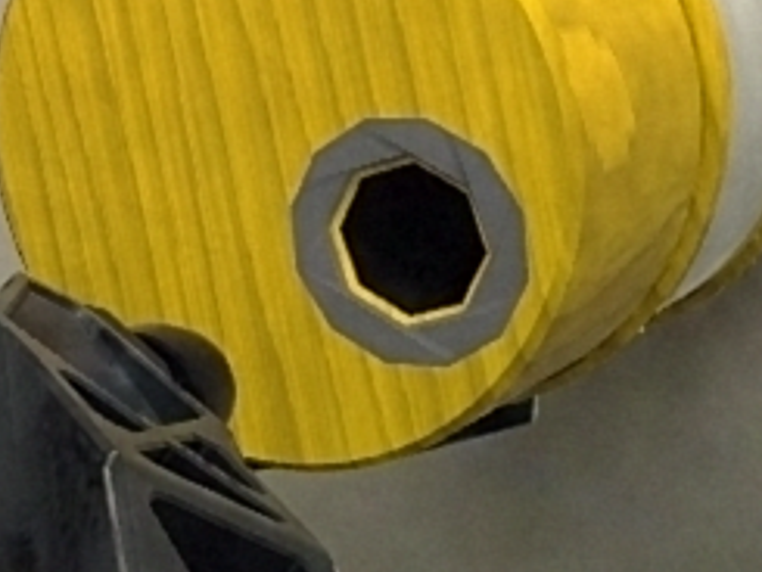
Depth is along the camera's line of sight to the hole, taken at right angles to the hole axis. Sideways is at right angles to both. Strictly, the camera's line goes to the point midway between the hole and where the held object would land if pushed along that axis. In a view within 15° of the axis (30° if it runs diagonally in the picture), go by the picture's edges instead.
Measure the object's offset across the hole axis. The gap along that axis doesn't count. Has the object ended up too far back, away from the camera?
Yes
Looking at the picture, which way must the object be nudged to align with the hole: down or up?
Up
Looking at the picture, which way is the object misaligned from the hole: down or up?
Down
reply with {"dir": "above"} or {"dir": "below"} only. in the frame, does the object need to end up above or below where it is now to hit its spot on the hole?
{"dir": "above"}
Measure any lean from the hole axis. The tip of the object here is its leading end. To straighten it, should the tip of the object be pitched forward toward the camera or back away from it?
The tip should be pitched forward toward the camera.
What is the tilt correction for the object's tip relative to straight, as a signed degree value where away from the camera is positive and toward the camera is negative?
-4°
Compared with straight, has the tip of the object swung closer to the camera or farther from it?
farther
